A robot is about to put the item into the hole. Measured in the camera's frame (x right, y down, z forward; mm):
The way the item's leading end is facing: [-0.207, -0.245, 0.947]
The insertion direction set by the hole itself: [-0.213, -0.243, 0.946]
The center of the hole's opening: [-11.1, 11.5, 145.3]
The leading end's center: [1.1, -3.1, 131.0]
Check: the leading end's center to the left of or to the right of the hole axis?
right
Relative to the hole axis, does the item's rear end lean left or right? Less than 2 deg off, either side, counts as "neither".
neither
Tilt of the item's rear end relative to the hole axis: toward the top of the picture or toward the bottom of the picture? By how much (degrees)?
0 deg
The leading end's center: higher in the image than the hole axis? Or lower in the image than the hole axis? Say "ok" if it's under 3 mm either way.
higher
